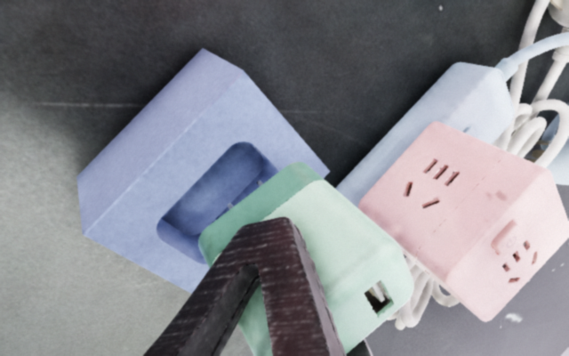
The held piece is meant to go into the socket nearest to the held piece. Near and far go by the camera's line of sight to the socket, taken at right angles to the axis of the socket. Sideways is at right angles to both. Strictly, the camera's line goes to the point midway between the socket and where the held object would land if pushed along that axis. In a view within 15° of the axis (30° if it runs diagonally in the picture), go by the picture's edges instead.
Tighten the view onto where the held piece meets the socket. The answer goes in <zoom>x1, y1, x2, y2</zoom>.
<zoom>90, 26, 420, 356</zoom>
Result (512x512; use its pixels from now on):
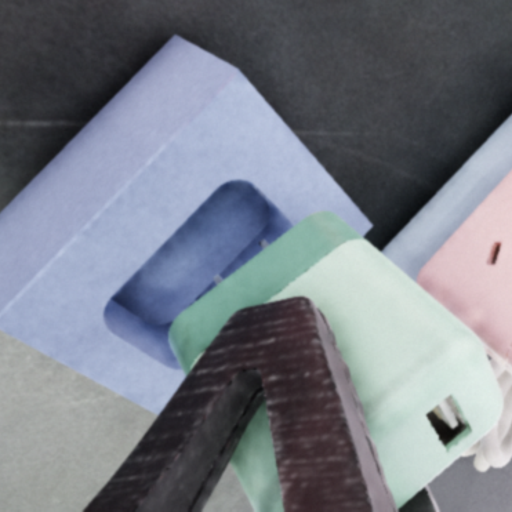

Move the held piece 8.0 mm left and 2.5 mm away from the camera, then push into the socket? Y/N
No. Swing the held piece's tail end 4° towards the camera, pivoting on its leading end. Roll it 10° counterclockwise, as seen from its tail end. Then make that move, and guide it straight in.

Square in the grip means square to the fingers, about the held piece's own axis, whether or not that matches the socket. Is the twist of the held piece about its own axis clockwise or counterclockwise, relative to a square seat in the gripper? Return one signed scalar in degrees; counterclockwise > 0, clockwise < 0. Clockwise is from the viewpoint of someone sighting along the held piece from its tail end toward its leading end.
-2

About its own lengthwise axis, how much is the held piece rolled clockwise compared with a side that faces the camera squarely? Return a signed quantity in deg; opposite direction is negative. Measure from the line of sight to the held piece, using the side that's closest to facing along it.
1
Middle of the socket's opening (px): (209, 279)
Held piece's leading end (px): (241, 262)
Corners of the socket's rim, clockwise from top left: (237, 167), (314, 244), (185, 378), (89, 319)
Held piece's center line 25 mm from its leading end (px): (292, 327)
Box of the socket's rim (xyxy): [89, 167, 314, 378]
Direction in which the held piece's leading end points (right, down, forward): [-0.47, -0.47, 0.75]
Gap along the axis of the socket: 6.0 mm
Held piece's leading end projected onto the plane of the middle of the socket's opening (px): (232, 251)
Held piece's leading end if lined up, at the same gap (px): (218, 292)
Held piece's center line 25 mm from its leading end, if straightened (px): (290, 321)
